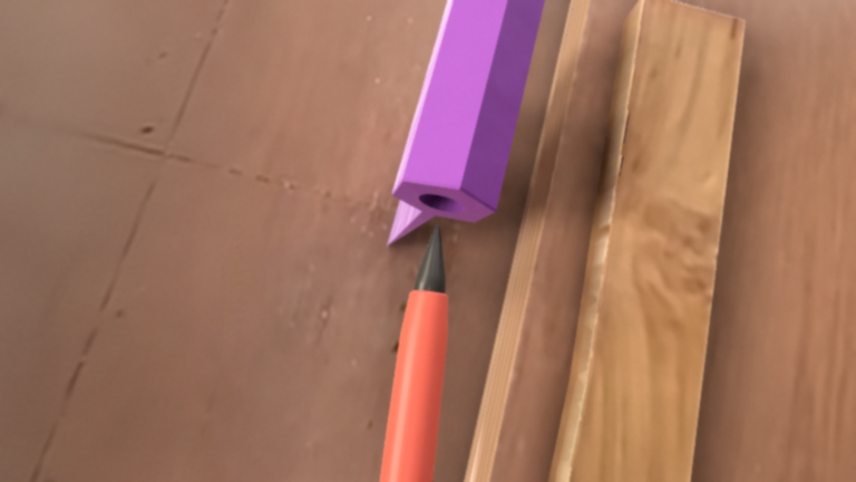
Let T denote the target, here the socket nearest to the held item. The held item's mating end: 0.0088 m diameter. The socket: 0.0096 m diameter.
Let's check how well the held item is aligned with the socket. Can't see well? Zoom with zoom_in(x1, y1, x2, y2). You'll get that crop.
zoom_in(260, 170, 510, 420)
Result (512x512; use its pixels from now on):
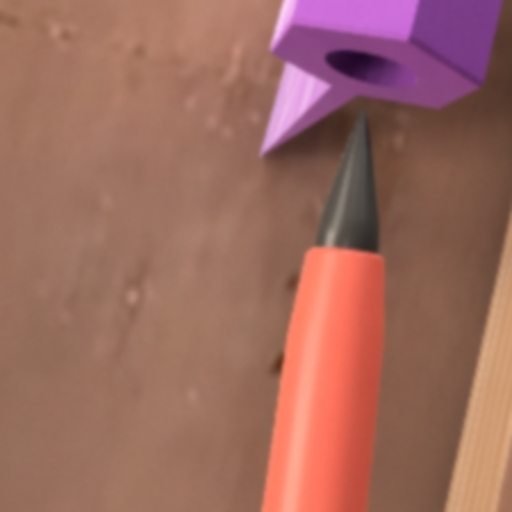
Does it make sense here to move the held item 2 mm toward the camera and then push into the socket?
No. That move goes the wrong way. Swing the held item's tail end 7° left, pivoting on its leading end. Move the held item 2 mm away from the camera. Then guide it straight in.
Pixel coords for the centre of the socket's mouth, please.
[371, 69]
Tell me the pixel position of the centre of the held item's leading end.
[363, 111]
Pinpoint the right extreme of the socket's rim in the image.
[418, 82]
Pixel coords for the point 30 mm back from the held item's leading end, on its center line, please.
[324, 437]
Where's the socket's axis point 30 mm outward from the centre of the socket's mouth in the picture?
[293, 370]
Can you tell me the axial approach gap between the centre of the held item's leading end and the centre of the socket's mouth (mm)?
5 mm
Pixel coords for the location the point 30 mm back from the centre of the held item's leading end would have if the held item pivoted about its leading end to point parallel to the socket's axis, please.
[281, 429]
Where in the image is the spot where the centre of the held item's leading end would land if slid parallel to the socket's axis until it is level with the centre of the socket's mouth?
[376, 63]
